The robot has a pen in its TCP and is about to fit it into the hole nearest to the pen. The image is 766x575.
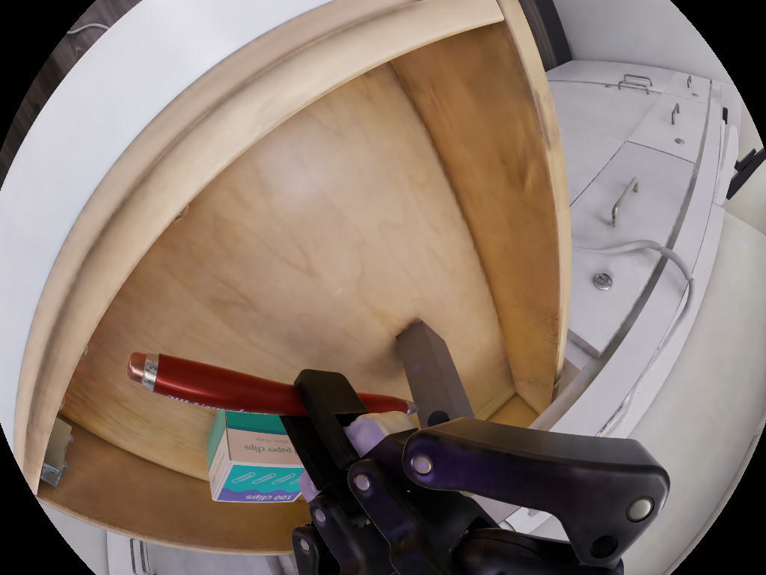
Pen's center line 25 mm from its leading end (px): (388, 407)
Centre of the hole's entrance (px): (438, 422)
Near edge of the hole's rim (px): (448, 425)
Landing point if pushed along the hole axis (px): (437, 416)
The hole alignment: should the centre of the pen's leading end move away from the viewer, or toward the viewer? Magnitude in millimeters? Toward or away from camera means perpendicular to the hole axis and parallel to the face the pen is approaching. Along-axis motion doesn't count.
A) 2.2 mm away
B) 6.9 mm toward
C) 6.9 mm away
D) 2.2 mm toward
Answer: D
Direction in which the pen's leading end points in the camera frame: [0.61, 0.35, 0.71]
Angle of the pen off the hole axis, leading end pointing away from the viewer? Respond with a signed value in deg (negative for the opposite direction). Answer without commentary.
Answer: 1
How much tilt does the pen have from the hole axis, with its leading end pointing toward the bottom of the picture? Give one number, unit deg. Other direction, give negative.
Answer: -10
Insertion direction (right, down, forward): [0.58, 0.51, 0.64]
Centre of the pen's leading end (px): (416, 408)
